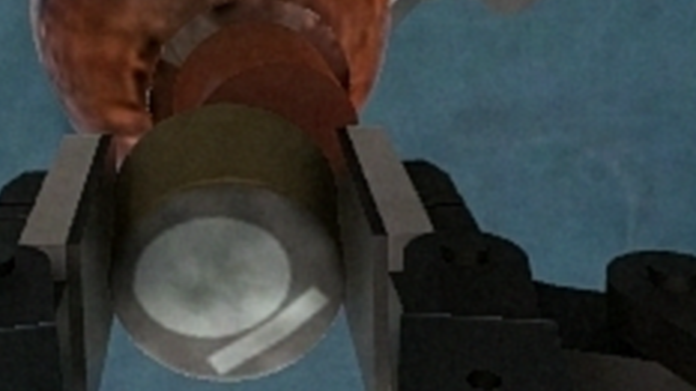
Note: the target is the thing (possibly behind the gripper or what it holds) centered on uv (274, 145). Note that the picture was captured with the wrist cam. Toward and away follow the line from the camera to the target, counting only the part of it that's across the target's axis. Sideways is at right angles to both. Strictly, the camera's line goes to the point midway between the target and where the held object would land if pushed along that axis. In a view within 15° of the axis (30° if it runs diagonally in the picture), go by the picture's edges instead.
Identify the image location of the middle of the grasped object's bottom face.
(224, 202)
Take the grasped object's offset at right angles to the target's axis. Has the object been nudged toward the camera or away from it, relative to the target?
Away from it
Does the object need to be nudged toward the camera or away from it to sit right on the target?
Toward it
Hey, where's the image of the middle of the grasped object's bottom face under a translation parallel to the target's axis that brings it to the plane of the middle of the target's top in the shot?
(219, 187)
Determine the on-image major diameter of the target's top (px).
178 px
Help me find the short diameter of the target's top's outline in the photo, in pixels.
158 px
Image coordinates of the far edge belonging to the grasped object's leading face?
(262, 290)
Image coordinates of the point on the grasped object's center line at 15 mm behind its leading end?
(227, 273)
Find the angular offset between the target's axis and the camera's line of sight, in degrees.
29°
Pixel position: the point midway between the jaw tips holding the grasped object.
(226, 217)
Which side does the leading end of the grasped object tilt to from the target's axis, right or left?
right
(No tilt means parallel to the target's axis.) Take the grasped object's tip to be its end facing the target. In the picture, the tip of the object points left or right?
right
